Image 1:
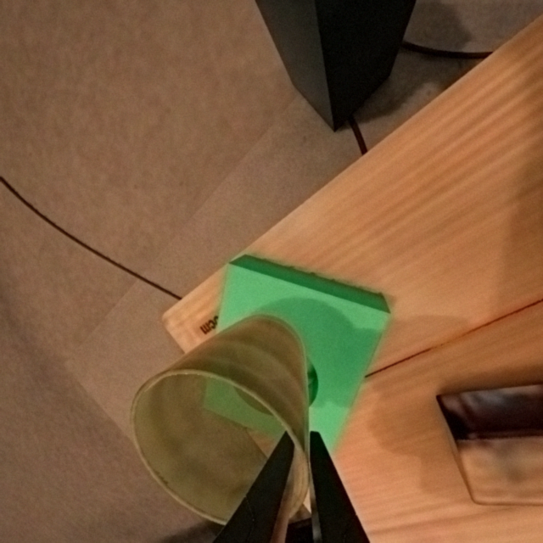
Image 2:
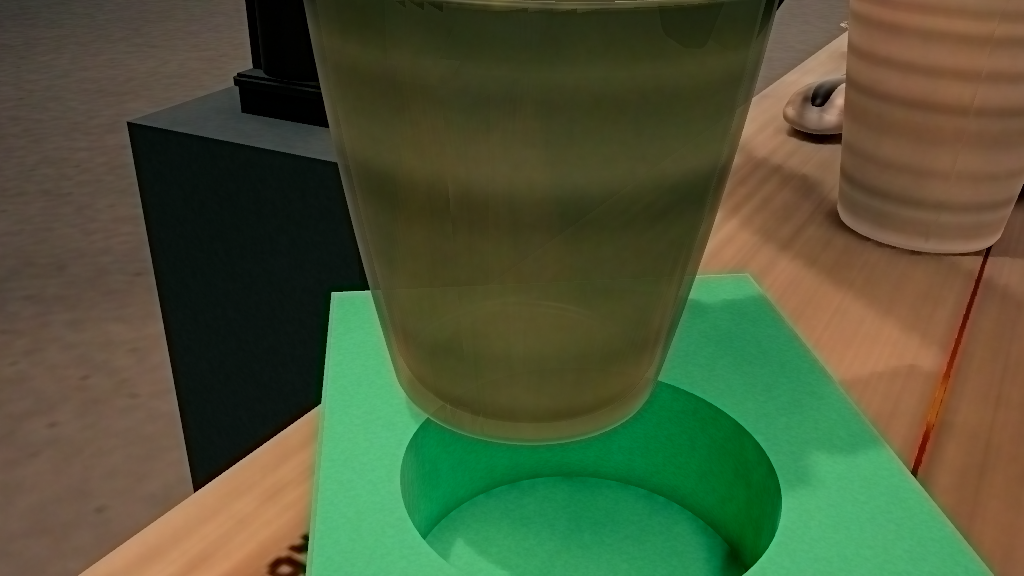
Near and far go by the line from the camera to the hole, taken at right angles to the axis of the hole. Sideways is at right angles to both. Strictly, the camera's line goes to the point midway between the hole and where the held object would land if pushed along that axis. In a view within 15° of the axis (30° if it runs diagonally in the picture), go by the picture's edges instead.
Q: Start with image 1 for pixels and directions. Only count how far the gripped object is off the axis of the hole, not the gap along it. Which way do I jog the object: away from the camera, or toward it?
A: away

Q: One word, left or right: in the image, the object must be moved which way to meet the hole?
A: right
